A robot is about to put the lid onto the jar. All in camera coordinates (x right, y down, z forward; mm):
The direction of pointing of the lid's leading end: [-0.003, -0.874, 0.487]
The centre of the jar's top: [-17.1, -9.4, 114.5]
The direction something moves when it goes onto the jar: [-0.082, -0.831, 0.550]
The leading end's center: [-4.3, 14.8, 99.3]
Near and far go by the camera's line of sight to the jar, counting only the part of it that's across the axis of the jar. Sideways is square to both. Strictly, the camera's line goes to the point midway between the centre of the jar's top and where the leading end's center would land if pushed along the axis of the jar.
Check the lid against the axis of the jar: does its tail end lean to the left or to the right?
Left
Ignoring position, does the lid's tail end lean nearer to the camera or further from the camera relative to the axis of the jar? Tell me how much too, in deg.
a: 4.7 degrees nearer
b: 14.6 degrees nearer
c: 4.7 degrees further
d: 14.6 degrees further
c
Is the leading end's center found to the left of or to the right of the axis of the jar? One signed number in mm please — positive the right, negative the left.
+10.4
